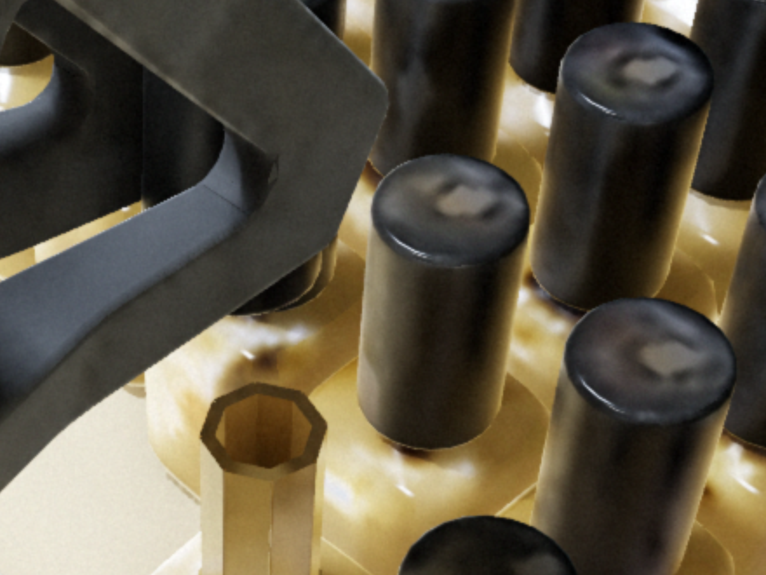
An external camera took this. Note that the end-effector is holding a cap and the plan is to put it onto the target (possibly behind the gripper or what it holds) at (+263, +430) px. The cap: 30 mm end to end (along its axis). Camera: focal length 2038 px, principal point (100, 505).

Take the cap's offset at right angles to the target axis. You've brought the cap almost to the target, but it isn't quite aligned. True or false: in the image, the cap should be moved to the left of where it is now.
False
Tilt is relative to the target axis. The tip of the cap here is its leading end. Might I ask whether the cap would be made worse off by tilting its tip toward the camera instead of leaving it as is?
Yes
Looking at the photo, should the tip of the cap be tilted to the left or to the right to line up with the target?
To the right.
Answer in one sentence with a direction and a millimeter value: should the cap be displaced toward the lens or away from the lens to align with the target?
It should be displaced 5 mm toward the lens.
